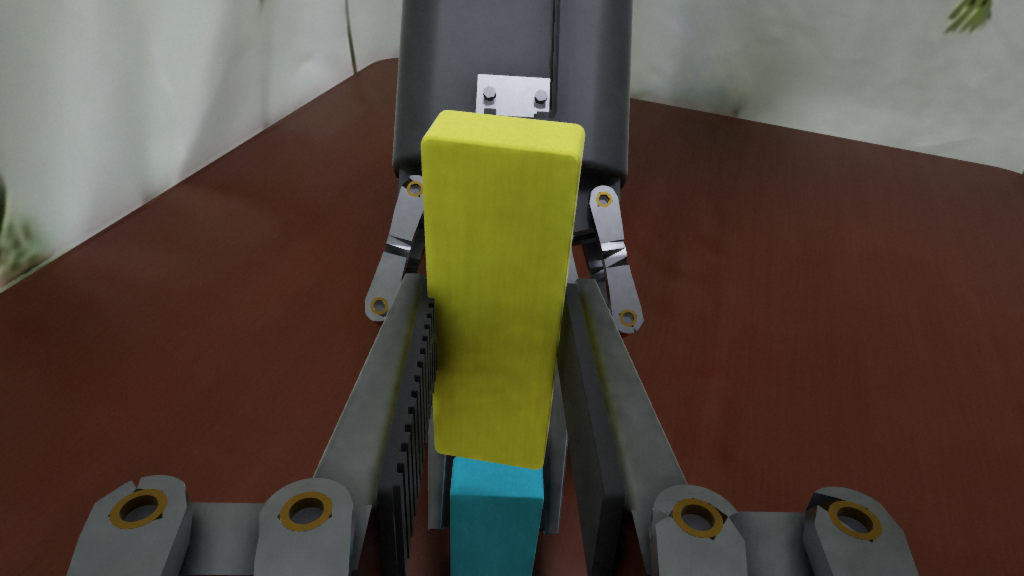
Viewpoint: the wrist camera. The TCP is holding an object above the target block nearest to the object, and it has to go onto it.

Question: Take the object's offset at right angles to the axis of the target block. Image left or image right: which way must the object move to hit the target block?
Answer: Image right

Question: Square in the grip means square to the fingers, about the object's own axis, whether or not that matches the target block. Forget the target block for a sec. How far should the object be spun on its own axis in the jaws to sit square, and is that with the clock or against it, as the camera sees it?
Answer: 10 degrees against the clock

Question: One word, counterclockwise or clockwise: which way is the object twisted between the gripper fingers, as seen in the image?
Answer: clockwise

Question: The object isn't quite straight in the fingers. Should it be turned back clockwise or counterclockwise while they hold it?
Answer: It should be turned back counterclockwise, 10 degrees.

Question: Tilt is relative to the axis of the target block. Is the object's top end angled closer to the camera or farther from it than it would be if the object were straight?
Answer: It's angled farther from the camera.

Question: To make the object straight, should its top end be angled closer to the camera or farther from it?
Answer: It should be angled closer to the camera.

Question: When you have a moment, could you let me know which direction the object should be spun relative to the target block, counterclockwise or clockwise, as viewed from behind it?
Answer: Counterclockwise

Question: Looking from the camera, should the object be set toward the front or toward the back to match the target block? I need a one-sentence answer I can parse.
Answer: It should be set toward the back.
